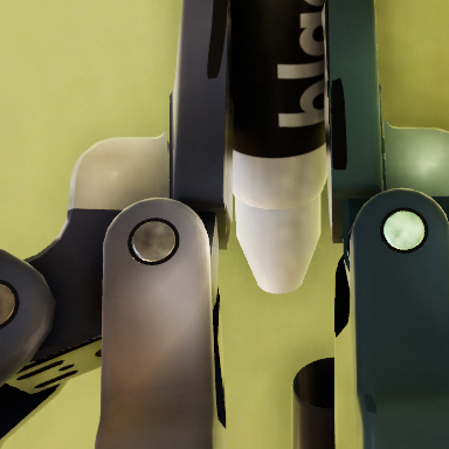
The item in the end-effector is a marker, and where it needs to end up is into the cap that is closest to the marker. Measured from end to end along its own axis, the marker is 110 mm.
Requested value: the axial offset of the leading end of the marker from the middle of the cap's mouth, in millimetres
22.9 mm
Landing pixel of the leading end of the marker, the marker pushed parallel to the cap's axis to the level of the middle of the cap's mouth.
(290, 387)
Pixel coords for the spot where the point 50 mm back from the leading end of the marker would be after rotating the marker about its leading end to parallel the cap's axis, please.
(253, 2)
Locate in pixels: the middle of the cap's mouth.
(332, 383)
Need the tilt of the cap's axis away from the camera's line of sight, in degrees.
52°
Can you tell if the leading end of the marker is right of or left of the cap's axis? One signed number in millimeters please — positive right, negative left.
-7.9
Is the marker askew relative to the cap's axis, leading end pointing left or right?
Left
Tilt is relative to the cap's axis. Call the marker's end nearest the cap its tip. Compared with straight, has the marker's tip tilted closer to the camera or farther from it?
Farther from the camera.
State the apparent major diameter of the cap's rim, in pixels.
79 px
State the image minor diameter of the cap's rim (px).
50 px
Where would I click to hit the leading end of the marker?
(280, 280)
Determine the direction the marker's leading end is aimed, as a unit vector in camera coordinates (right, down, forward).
[-0.01, 0.91, 0.41]
